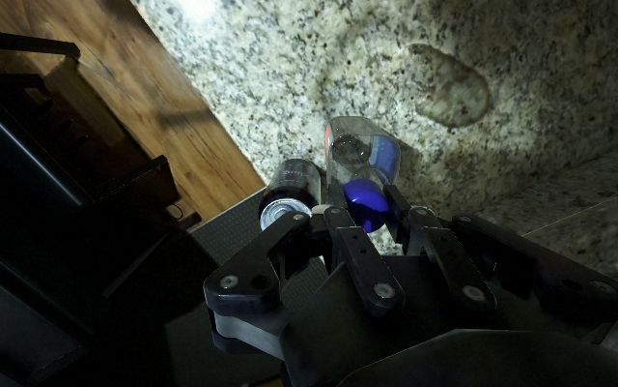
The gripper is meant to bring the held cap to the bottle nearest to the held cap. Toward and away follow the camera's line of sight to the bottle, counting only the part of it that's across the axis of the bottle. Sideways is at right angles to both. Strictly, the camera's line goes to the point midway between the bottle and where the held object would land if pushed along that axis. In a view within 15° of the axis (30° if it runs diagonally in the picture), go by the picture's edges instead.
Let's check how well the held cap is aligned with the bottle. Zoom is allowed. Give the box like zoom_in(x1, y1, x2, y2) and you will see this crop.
zoom_in(320, 160, 440, 280)
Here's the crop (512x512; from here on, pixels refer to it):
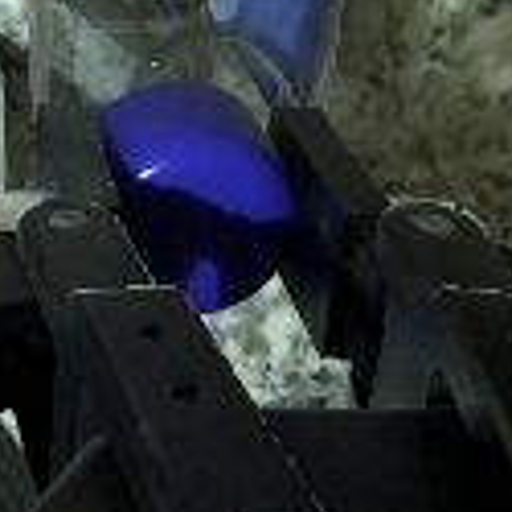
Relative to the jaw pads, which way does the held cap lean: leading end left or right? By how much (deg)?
left, 1°
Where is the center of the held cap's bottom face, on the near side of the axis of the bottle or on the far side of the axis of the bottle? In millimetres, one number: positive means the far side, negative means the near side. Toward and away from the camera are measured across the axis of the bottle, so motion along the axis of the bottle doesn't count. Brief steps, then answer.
Leading end at (169, 170), bottle at (228, 138)
Gap along the axis ≈ 13.3 mm
Pushed straight on, it lands at (157, 136)
Its miss has a component of 27.7 px to the near side
Scale that way ≈ 5.44 px/mm
Offset = 27.7 / 5.44 = 5.1 mm
Final answer: -5.1
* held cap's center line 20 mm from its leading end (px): (196, 241)
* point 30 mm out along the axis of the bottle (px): (269, 223)
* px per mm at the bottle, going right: 6.1
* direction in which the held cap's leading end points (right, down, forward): [-0.02, -0.48, 0.88]
